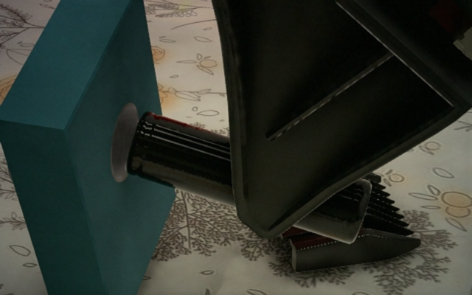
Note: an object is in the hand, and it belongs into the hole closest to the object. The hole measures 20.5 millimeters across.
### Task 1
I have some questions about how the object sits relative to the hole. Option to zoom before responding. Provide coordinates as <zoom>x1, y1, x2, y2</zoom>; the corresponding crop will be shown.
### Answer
<zoom>70, 50, 290, 270</zoom>
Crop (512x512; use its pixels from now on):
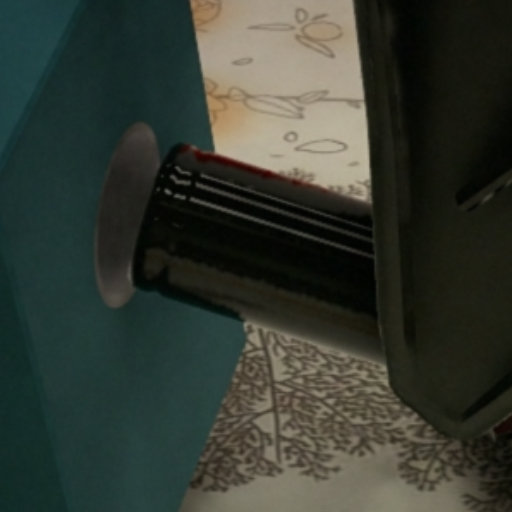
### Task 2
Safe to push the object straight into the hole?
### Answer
No. Swing the object's tail end 9° up in the image and 13° toward the camera, pivoting on its leading end. Move the object 1.8 mm away from the camera. Then slide it straight in.
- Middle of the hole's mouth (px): (128, 215)
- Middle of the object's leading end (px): (149, 212)
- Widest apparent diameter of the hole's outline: 169 px
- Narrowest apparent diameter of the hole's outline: 55 px
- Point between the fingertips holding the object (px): (386, 307)
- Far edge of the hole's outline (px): (154, 219)
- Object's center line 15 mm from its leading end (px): (268, 250)
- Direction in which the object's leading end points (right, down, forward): [-0.95, -0.30, 0.02]
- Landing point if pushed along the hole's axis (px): (124, 208)
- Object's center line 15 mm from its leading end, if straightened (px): (268, 231)
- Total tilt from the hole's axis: 15°
